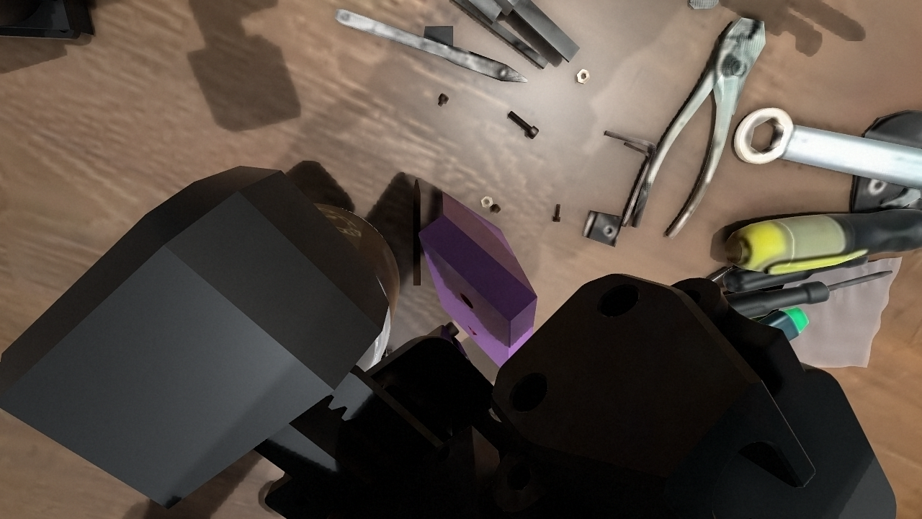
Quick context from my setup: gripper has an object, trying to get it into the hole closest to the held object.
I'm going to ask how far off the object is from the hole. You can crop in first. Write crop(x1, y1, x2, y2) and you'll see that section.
crop(420, 270, 520, 370)
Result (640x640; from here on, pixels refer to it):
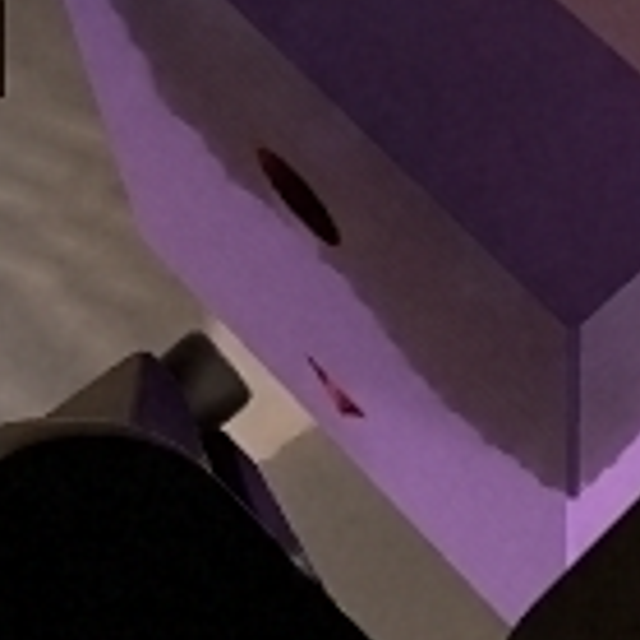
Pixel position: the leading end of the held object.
(226, 360)
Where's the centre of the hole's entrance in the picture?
(298, 196)
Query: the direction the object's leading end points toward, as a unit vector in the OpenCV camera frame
[0.77, -0.64, 0.07]
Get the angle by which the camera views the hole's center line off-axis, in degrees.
77°
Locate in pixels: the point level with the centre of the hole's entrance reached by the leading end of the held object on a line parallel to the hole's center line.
(354, 250)
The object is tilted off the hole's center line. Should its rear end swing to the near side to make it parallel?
yes
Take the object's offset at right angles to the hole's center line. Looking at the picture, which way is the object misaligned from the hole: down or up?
Down
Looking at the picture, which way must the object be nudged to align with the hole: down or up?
Up
